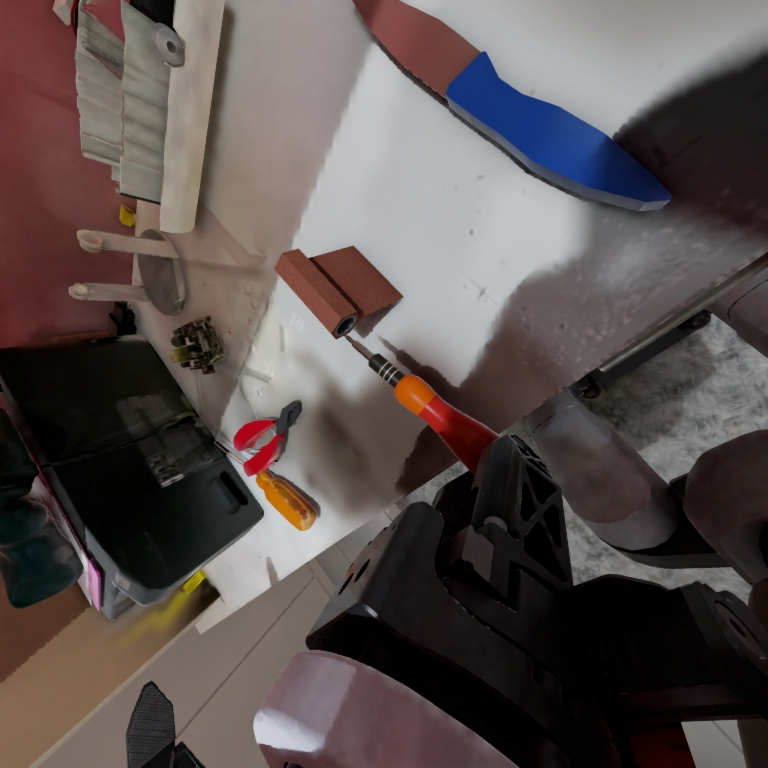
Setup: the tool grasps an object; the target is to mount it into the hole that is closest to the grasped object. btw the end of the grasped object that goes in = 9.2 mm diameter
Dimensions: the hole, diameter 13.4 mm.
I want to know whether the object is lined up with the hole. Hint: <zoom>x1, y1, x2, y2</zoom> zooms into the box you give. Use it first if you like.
<zoom>300, 290, 400, 390</zoom>
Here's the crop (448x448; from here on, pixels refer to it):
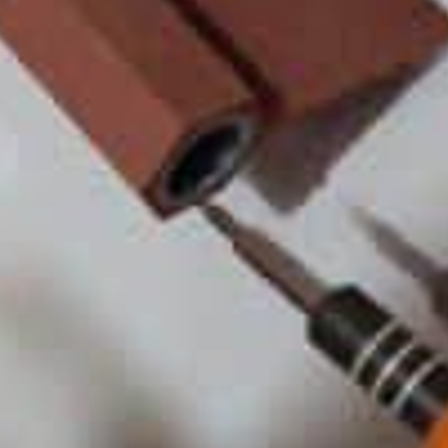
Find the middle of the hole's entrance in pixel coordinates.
[206, 161]
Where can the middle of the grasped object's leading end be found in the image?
[196, 198]
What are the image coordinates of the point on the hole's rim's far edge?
[219, 177]
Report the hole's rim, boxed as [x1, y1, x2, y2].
[166, 123, 245, 197]
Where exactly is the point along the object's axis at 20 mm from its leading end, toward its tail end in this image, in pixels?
[314, 297]
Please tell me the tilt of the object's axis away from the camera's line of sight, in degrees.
65
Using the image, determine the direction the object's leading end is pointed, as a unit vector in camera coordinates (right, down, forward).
[-0.74, -0.64, 0.21]
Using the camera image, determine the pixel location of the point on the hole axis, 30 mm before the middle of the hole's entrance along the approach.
[352, 323]
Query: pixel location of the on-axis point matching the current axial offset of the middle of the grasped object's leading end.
[240, 199]
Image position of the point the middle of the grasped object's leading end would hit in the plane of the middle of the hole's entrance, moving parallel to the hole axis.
[160, 157]
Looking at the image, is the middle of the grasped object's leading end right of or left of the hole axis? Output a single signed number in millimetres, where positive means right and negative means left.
-4.1
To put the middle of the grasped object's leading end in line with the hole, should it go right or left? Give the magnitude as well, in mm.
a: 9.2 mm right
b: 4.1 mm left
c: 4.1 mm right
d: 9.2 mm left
c
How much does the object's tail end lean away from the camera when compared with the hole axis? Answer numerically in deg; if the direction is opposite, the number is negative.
-2
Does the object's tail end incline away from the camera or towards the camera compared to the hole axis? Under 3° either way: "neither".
neither
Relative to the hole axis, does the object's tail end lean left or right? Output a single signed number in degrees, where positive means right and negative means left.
8
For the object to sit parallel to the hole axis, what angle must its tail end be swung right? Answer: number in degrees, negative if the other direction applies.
-8
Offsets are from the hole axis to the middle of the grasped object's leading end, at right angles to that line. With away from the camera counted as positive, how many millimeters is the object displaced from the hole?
-9.8 mm
